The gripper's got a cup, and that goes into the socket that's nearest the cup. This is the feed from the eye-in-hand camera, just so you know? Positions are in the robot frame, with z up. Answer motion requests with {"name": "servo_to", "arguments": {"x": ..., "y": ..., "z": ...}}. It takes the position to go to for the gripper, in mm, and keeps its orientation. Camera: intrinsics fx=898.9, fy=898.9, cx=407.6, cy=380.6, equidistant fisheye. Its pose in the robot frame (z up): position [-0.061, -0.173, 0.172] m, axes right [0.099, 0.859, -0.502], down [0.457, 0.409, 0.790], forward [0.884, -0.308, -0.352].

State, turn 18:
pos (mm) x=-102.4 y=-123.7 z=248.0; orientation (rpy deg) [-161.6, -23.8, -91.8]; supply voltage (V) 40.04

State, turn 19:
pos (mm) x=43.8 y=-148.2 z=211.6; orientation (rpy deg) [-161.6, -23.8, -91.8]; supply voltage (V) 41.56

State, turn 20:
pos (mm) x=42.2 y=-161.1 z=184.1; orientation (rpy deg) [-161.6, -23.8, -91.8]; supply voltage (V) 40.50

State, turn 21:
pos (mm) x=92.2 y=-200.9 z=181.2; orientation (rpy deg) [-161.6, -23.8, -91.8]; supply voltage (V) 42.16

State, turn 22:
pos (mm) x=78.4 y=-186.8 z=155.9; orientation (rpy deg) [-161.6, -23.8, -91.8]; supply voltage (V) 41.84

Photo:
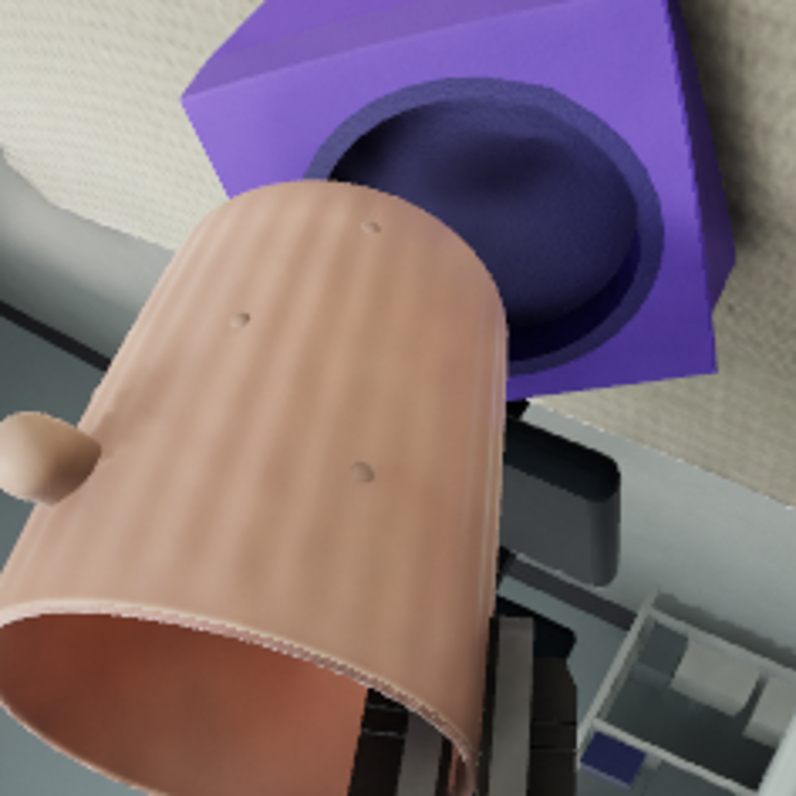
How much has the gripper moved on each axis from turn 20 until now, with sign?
x=36.2 y=-25.7 z=-28.2
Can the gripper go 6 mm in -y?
{"name": "servo_to", "arguments": {"x": 78.4, "y": -192.8, "z": 155.9}}
